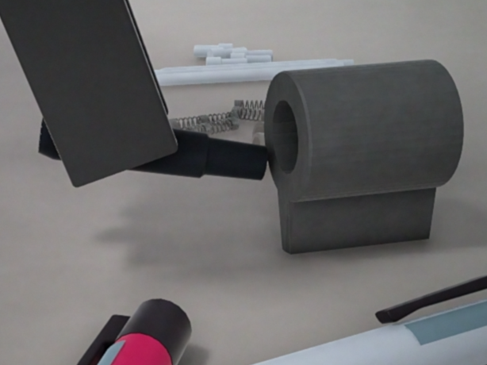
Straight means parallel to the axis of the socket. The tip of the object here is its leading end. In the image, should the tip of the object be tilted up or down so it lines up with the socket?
up

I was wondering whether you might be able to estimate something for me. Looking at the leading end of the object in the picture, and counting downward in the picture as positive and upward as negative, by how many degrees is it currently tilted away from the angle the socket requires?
+13°

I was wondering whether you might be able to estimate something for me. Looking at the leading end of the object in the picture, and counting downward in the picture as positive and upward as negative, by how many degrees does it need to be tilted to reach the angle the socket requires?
-13°

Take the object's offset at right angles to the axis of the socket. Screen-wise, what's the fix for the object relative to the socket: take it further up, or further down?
Take it further up on the screen.

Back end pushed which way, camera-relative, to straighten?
Toward the camera.

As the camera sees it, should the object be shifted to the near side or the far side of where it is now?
the near side

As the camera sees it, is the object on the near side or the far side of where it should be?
the far side

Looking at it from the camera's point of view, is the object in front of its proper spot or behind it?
behind
